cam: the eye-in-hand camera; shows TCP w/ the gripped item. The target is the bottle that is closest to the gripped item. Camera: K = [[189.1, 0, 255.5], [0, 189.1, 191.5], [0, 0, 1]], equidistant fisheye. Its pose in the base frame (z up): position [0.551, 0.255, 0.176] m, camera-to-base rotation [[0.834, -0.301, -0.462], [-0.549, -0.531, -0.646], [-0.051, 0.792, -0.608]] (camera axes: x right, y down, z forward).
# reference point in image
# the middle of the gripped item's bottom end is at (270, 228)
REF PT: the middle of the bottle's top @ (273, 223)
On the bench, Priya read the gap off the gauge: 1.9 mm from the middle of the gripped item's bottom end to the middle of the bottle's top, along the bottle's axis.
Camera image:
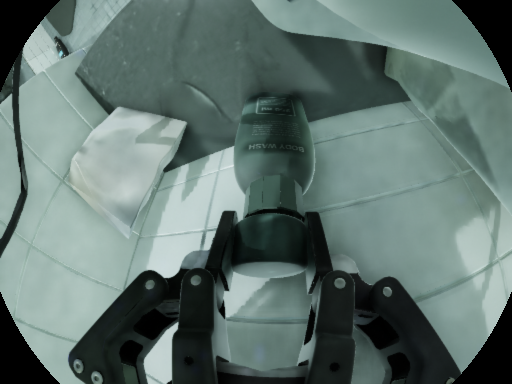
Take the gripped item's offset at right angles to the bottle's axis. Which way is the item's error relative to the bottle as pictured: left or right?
Left

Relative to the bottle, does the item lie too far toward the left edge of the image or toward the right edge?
It lies too far toward the left edge.

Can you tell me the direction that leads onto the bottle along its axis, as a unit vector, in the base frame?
[0.00, 0.00, -1.00]

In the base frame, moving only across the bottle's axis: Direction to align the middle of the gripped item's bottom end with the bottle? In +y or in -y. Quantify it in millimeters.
+y, 1.2 mm

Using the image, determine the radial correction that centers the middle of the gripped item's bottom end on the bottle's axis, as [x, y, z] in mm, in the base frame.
[2.5, 1.2, 0.0]

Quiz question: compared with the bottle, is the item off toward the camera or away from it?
Away from it

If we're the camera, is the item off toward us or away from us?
away from us
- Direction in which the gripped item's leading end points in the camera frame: [0.06, -0.79, 0.62]
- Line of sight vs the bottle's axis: 62°
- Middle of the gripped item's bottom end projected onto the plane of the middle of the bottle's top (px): (270, 225)
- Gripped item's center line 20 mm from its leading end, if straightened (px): (270, 264)
